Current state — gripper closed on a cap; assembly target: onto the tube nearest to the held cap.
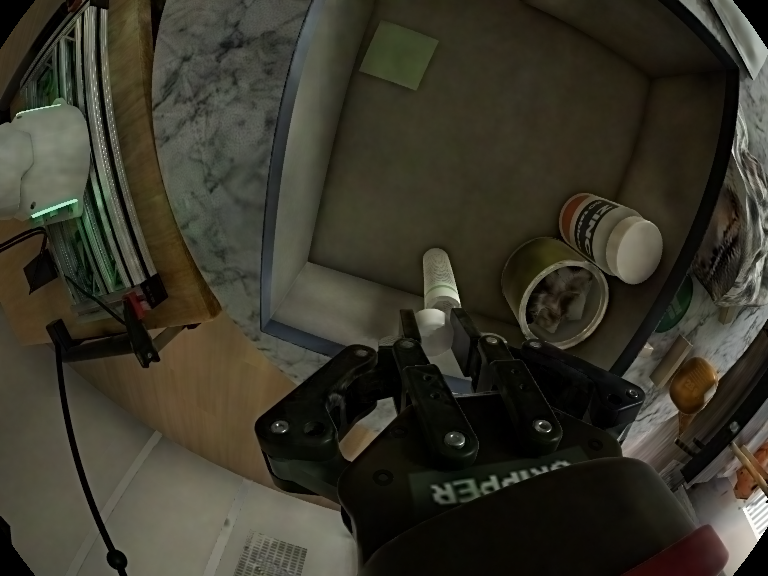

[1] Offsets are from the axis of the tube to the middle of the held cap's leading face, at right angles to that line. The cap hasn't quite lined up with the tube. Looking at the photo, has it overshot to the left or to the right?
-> It has overshot to the left.
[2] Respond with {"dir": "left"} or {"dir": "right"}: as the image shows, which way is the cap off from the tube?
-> {"dir": "left"}
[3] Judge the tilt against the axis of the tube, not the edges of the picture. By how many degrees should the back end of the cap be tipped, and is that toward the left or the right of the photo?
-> 6.3°, toward the left.
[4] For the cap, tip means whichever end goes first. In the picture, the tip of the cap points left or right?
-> left
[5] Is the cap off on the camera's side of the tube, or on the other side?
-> the camera's side
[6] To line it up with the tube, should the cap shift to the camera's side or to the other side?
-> the other side
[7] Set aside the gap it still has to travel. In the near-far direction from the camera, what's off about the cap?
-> It's too near the camera.
